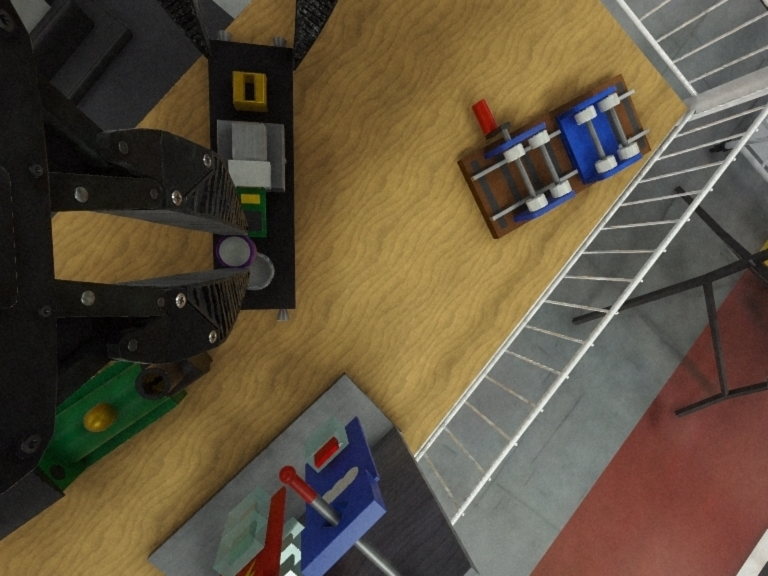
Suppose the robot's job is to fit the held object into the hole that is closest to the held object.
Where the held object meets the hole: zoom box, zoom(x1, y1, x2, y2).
zoom(170, 180, 290, 300)
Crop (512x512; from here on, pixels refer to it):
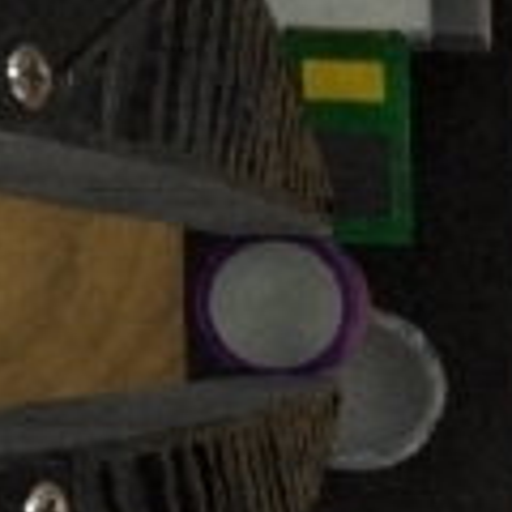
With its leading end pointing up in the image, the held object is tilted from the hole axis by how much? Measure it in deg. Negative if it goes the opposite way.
0
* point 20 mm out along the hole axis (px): (338, 394)
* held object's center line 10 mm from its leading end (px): (276, 304)
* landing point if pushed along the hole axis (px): (329, 309)
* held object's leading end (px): (293, 305)
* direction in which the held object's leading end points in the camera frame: [-0.16, -0.08, 0.98]
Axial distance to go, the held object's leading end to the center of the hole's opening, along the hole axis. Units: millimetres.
Hard to tell from nearly end-on: probably 27 to 53 mm. A side view would settle it.
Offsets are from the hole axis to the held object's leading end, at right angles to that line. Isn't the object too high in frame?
Yes
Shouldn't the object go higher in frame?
No
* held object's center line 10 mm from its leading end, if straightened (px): (280, 304)
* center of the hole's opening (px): (357, 388)
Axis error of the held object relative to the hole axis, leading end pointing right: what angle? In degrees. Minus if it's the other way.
2
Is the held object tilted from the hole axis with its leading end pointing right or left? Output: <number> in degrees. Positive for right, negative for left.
2
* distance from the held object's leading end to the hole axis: 11.7 mm
